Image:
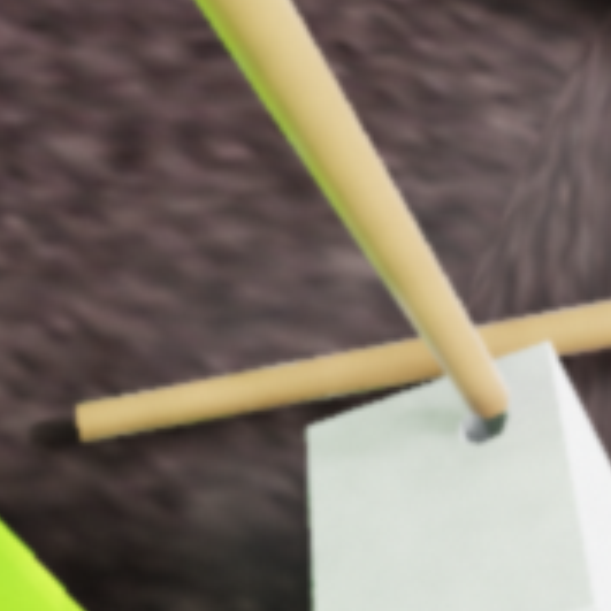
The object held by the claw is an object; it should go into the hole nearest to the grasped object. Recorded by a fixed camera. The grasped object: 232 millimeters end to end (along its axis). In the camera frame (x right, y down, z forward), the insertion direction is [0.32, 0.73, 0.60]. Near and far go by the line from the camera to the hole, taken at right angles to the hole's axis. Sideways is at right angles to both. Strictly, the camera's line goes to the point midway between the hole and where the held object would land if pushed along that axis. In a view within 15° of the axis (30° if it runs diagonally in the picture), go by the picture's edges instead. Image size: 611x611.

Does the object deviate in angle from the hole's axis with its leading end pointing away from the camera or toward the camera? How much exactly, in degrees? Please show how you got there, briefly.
If it were straight, the object would be seen about 49° from end-on
It's seen about 30° from end-on
Its tail end leans 49 - 30 = 19° toward the camera, so its leading end points away from the camera
Answer: away, 19 degrees
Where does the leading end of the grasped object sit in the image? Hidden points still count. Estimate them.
x=489, y=399
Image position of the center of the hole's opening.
x=483, y=423
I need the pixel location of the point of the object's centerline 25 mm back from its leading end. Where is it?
x=419, y=285
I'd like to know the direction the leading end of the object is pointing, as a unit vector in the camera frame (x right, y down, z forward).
[0.21, 0.51, 0.83]
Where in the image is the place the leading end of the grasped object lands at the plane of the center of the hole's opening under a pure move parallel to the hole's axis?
x=495, y=410
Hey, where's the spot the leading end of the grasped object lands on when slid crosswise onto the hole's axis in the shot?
x=477, y=412
